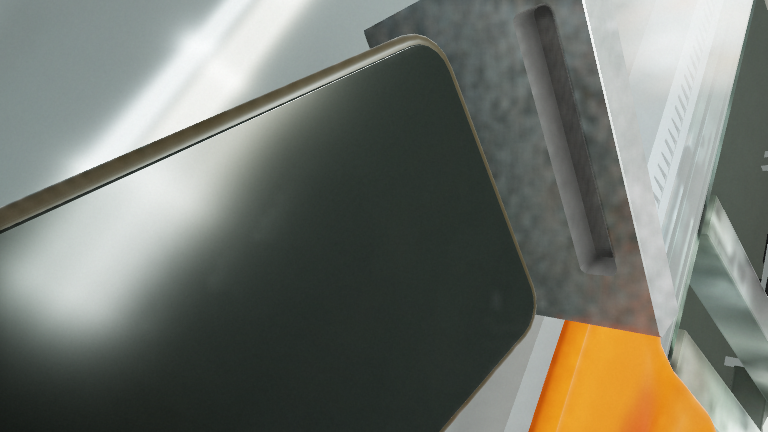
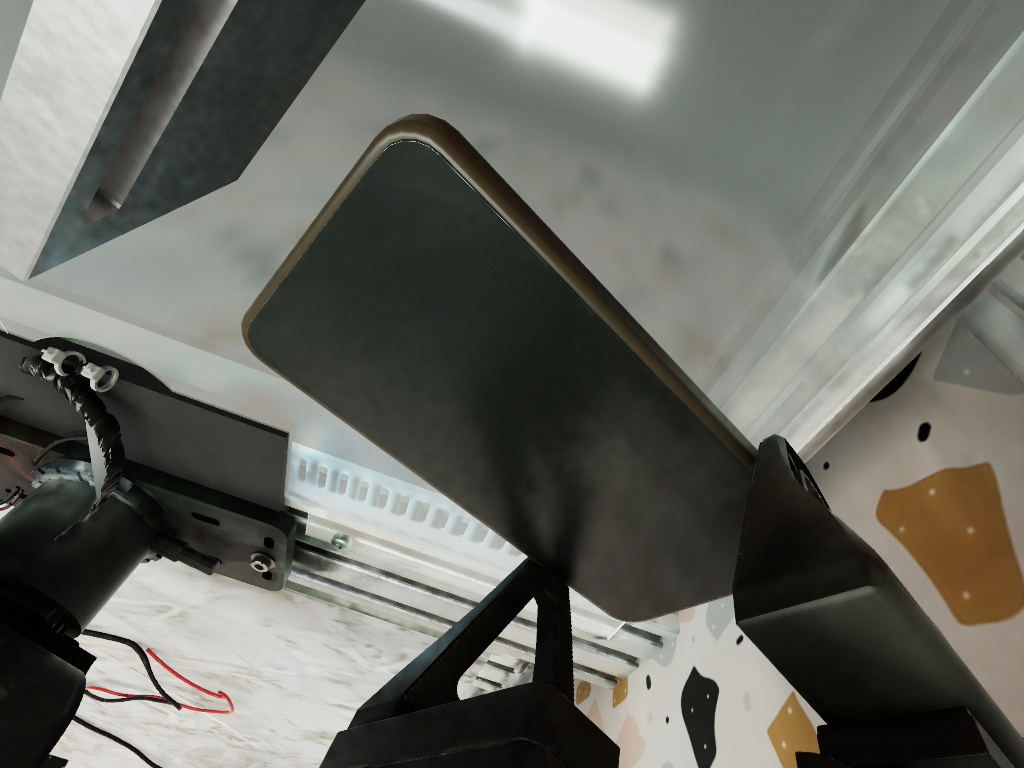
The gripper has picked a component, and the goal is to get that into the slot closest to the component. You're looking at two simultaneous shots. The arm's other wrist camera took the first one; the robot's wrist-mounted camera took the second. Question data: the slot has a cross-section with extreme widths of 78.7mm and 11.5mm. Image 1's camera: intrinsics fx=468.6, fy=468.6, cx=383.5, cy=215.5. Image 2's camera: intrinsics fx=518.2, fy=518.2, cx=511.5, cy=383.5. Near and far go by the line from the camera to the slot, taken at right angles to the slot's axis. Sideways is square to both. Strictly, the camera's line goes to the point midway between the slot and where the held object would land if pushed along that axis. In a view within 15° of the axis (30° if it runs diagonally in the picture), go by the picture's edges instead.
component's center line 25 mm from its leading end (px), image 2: [397, 308]
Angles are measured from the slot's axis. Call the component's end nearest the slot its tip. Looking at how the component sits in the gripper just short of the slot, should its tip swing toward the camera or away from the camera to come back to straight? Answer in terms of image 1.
Its tip should swing 2° away from the camera.
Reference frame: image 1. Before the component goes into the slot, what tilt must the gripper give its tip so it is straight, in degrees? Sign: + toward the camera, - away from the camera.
-2°
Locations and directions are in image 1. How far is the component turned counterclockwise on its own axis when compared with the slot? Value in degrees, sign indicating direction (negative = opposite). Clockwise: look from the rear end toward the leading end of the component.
1
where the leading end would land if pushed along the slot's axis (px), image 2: [173, 102]
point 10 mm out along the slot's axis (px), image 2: [218, 131]
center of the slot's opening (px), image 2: [171, 86]
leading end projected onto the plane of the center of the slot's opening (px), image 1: [551, 138]
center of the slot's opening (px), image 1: [567, 152]
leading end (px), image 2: [307, 230]
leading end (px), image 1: [483, 184]
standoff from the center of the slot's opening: 32.3 mm
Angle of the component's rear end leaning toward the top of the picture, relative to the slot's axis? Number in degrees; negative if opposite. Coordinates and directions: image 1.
-2
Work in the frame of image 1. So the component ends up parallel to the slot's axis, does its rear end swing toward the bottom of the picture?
no
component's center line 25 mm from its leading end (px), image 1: [415, 237]
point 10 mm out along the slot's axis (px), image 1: [549, 166]
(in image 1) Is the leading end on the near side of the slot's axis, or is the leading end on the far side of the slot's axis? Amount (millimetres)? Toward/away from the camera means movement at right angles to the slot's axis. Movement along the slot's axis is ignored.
1.3 mm to the far side
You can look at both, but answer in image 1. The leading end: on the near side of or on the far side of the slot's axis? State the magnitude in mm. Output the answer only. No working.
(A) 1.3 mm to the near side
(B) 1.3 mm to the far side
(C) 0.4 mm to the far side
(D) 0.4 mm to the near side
B
